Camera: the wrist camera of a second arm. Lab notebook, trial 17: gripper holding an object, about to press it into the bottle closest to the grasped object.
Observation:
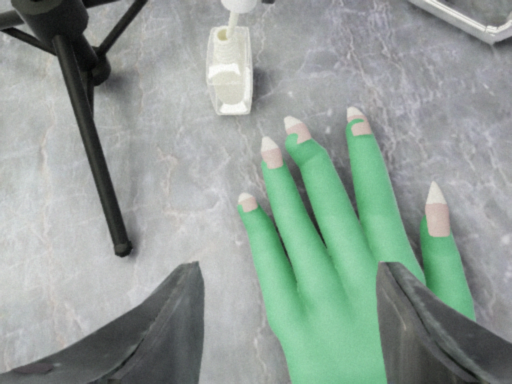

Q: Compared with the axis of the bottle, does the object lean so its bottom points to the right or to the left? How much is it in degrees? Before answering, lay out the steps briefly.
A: Bottom at (229, 37)
20 mm back along its center line: (235, 9)
If it were straight, that would be at (222, 7)
The difference has a component of 12.4 px to the right
At about 2.31 px/mm, that's 12.4 / 2.31 = 5.4 mm
Its rear end leans asin(5.4 / 20) = 16° that way, so its bottom points to the left
Final answer: Left, 16°
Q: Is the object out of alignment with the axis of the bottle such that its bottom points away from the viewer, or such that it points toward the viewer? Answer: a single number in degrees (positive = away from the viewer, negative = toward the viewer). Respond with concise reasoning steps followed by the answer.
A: Bottom at (229, 37)
20 mm back along its center line: (235, 9)
If it were straight, that would be at (222, 7)
The difference has a component of 3.1 px toward the viewer
At about 1.82 px/mm, that's 3.1 / 1.82 = 1.7 mm
Its rear end leans asin(1.7 / 20) = 5° that way, so its bottom points away from the viewer
Final answer: 5
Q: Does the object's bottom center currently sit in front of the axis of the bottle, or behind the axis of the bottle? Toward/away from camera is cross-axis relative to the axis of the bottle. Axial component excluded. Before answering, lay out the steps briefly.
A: Bottom at (229, 37), bottle at (224, 34)
Gap along the axis ≈ 1.7 mm
Pushed straight in, it lands at (229, 39)
Its miss has a component of 6.2 px toward the viewer
Scale that way ≈ 1.71 px/mm
Offset = 6.2 / 1.71 = 3.6 mm
Final answer: In front
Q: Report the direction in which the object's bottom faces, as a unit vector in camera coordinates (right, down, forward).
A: [-0.19, 0.34, 0.92]
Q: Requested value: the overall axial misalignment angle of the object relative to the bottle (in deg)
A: 16°
